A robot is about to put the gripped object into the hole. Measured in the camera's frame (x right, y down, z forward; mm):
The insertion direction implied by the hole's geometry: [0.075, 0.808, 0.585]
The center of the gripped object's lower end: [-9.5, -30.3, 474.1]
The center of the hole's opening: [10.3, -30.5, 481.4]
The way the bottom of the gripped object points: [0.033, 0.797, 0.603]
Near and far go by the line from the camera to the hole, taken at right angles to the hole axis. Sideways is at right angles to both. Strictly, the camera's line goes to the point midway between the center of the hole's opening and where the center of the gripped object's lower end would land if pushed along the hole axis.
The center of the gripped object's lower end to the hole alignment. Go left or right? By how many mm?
19.7 mm right

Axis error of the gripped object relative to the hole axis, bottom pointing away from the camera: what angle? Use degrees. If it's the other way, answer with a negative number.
1

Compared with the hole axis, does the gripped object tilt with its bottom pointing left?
Yes

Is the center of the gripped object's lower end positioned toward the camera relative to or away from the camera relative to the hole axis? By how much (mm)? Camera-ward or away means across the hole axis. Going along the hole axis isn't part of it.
5.1 mm toward
